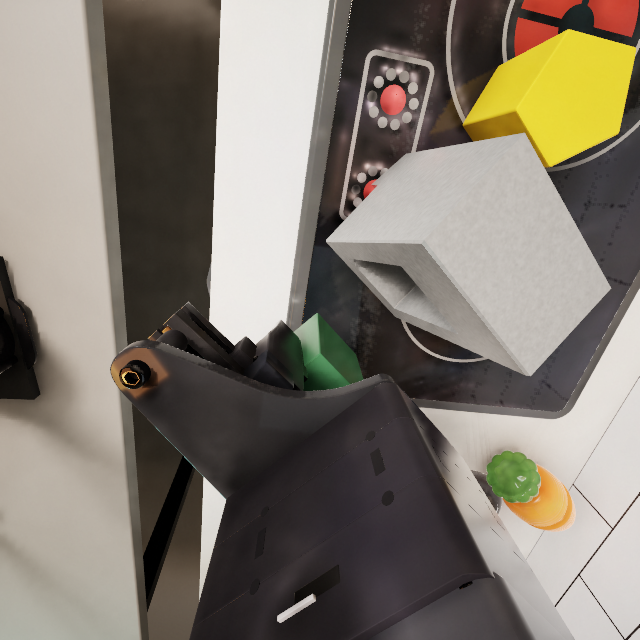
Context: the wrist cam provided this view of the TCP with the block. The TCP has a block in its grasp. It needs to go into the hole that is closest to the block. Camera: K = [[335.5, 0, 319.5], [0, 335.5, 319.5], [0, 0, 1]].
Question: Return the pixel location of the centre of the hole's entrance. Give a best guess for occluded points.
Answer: x=396, y=291
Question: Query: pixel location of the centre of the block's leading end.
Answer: x=341, y=354
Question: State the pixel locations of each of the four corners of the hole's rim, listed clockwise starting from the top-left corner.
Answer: x=348, y=258, x=401, y=266, x=458, y=334, x=394, y=308
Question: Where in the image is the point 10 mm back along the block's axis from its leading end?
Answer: x=320, y=370
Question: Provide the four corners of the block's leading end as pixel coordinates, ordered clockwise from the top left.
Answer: x=317, y=312, x=356, y=354, x=372, y=407, x=320, y=352
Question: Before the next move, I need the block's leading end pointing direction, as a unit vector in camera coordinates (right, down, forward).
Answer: [0.76, -0.62, -0.20]
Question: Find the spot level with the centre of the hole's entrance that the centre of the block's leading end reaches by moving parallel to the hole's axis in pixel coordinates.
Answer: x=397, y=294
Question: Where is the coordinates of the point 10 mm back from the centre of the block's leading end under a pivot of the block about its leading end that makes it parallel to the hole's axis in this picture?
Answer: x=323, y=373
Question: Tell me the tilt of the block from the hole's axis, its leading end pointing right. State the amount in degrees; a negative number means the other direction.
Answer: 9
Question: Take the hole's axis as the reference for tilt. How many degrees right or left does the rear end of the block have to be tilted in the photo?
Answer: 9° right.
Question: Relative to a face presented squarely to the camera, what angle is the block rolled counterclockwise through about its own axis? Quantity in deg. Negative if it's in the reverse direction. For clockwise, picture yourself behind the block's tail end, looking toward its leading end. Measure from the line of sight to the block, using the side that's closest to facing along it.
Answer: -24
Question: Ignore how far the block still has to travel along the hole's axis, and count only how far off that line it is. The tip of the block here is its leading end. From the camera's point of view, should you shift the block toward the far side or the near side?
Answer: The near side
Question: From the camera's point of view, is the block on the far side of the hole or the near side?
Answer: The far side
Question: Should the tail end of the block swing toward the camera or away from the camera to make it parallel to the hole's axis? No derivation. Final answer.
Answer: toward
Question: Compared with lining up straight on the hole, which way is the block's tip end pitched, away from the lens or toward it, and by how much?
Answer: Toward the lens, 12°
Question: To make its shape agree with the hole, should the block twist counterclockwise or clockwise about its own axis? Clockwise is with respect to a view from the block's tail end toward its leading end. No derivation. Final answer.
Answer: clockwise
